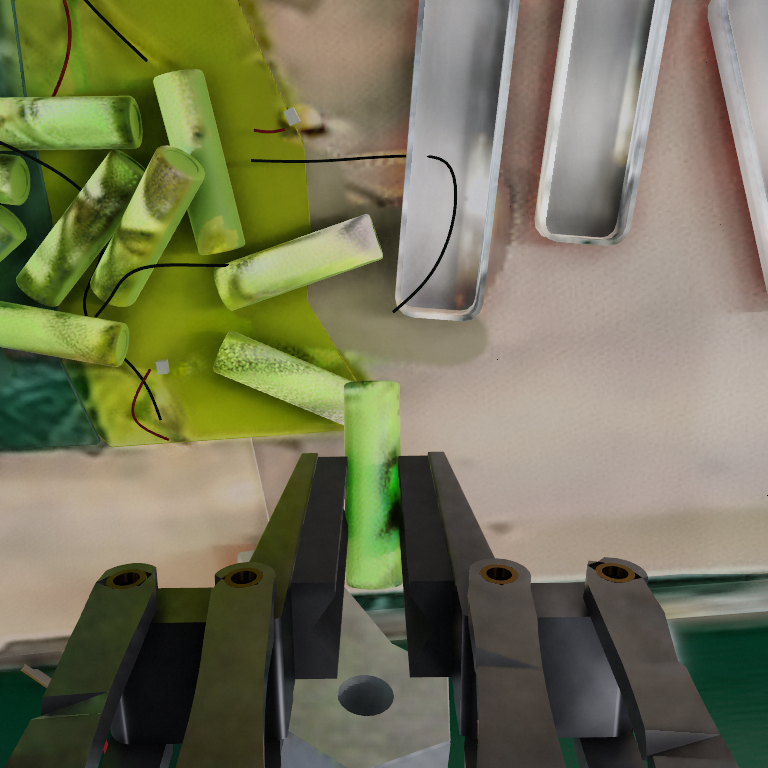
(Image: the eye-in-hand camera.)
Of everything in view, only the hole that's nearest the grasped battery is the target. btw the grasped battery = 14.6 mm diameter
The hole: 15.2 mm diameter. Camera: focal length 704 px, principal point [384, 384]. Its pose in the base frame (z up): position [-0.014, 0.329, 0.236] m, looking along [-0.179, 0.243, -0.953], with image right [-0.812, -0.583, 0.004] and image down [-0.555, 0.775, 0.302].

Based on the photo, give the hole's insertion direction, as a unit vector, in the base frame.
[-0.53, 0.85, 0.00]
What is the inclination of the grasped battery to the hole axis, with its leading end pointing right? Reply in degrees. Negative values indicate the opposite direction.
5
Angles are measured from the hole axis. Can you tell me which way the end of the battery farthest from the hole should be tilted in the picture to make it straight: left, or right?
Right
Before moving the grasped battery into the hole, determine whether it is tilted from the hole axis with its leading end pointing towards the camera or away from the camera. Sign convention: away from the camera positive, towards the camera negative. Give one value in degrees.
-23
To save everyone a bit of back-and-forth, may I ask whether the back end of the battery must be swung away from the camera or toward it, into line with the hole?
Toward
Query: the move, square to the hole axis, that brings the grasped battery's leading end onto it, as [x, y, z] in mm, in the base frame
[0.2, 0.1, 0.2]
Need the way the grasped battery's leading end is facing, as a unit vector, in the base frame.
[-0.55, 0.74, 0.38]
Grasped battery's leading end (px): [374, 584]
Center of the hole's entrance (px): [365, 694]
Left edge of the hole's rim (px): [337, 692]
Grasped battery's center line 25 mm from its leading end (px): [373, 486]
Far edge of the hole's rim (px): [367, 675]
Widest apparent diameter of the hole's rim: 56 px
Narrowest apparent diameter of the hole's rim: 40 px
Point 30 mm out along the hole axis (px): [372, 599]
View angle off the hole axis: 49°
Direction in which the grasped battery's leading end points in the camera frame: [0.02, 1.00, -0.09]
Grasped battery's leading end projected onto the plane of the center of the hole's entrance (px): [366, 694]
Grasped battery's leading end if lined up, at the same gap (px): [373, 585]
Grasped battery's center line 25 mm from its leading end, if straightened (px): [381, 496]
